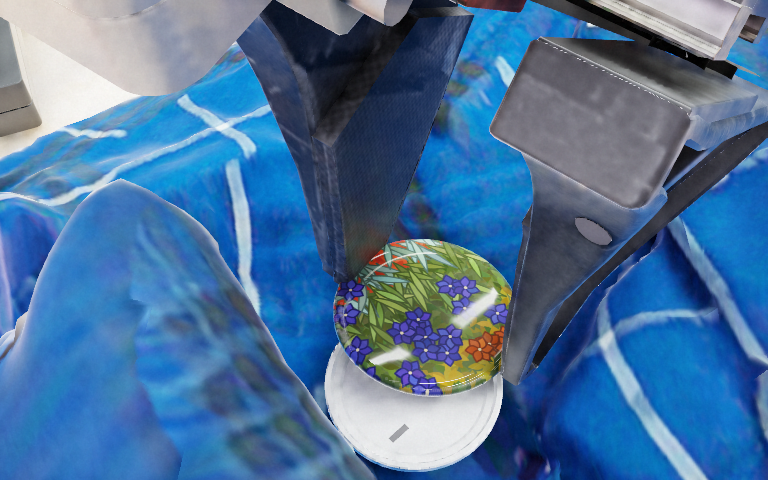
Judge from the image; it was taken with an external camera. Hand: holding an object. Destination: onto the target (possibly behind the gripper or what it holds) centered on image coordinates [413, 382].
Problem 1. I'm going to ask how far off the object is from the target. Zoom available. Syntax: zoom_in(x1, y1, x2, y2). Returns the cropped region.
zoom_in(150, 40, 590, 480)
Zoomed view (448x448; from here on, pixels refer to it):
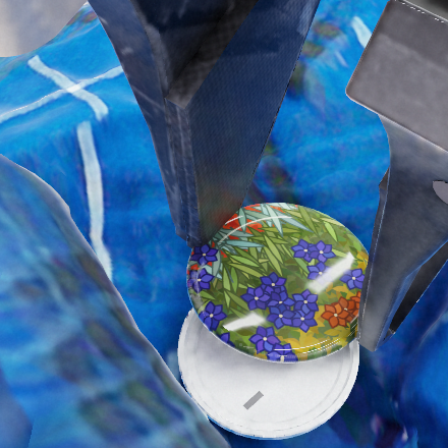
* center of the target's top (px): (268, 348)
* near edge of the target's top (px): (262, 437)
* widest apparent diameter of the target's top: 182 px
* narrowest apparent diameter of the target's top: 168 px
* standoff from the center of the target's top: 9 mm
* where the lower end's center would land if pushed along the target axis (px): (280, 298)
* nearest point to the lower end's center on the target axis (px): (269, 332)
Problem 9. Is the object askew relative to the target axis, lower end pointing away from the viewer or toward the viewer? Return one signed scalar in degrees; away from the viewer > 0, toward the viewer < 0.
-9
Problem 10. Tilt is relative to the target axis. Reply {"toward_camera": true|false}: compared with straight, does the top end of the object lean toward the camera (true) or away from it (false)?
{"toward_camera": false}
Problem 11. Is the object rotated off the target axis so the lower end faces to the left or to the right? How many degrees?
left, 4°
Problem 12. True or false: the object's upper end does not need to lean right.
true
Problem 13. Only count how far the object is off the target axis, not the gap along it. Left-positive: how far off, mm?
-2 mm
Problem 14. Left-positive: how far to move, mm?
2 mm
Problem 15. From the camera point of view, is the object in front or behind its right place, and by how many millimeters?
Behind, 13 mm
